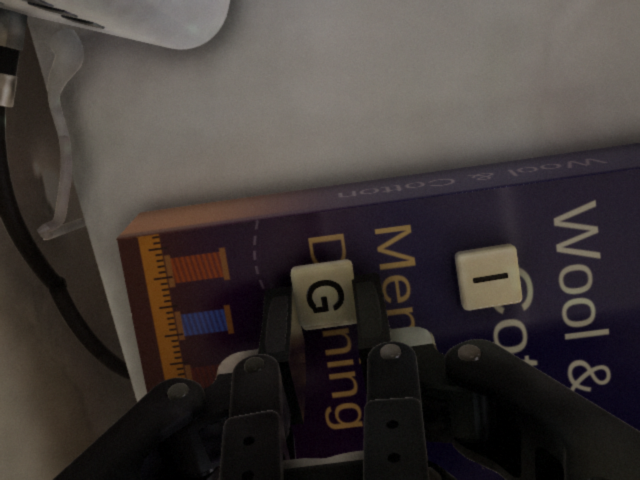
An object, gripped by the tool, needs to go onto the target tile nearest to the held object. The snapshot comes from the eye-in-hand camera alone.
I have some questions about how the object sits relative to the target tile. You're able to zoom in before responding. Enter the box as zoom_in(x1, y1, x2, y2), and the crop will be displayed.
zoom_in(270, 200, 410, 340)
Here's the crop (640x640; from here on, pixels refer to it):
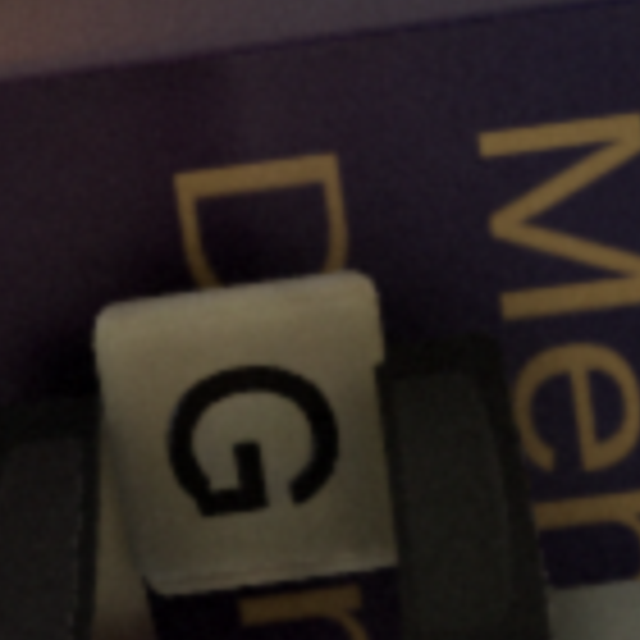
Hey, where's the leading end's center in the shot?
(252, 417)
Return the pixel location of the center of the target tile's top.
(260, 455)
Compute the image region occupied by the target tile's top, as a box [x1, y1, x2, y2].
[104, 305, 414, 603]
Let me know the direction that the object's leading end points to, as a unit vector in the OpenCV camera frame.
[0.02, -0.26, 0.97]
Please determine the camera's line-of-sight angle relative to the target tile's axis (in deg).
15 deg
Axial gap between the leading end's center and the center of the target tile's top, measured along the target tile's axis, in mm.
Unclear from nearly end-on: probably 0 to 13 mm. A look from the side would help.
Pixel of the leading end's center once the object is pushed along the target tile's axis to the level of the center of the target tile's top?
(254, 397)
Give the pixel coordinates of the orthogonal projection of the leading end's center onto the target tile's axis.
(258, 477)
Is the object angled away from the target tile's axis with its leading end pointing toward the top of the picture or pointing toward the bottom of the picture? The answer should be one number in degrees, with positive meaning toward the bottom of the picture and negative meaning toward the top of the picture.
-5
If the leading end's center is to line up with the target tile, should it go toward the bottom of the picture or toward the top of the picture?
down
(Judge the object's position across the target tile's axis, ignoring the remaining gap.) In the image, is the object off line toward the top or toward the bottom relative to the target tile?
Toward the top
